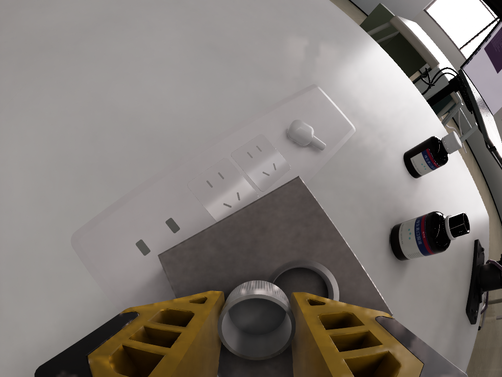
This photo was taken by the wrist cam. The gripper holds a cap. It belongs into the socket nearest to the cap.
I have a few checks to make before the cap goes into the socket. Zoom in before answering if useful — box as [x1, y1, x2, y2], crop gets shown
[130, 107, 400, 377]
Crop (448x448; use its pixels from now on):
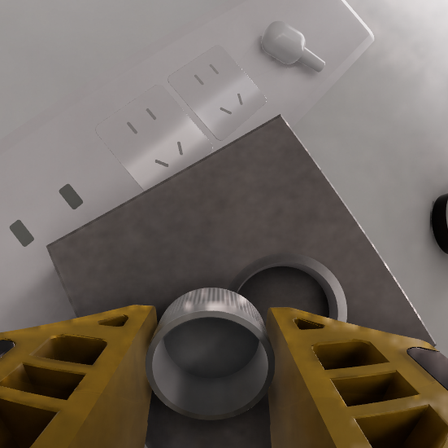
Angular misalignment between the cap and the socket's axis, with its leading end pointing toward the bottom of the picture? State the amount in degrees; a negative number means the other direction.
-17.7
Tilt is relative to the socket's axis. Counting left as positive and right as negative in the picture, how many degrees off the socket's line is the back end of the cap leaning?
-3.3°
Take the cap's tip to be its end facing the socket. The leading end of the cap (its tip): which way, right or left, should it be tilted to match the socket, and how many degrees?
Right, 3.3°
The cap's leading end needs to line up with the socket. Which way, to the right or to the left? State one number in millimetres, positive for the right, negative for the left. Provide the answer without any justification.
19
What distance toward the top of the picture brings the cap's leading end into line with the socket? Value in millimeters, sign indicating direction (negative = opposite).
5
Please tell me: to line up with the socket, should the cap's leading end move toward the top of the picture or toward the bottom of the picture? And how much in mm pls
5 mm up
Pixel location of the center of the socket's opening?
x=285, y=314
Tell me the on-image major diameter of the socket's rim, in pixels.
108
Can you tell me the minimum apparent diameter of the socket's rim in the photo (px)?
104
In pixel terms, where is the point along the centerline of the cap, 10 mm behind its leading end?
x=210, y=351
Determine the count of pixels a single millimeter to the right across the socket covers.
3.7
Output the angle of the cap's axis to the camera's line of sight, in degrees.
22.1
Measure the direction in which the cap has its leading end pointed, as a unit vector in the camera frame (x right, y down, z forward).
[0.04, 0.12, 0.99]
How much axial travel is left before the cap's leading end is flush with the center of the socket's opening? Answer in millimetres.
Unclear when looking along the axis: probably 0 to 10 mm. A side view would help.
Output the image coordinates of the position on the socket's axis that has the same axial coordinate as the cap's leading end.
x=287, y=315
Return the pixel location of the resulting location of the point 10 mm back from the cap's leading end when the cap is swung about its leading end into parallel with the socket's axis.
x=208, y=338
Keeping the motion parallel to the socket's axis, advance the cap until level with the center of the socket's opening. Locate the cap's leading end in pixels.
x=213, y=333
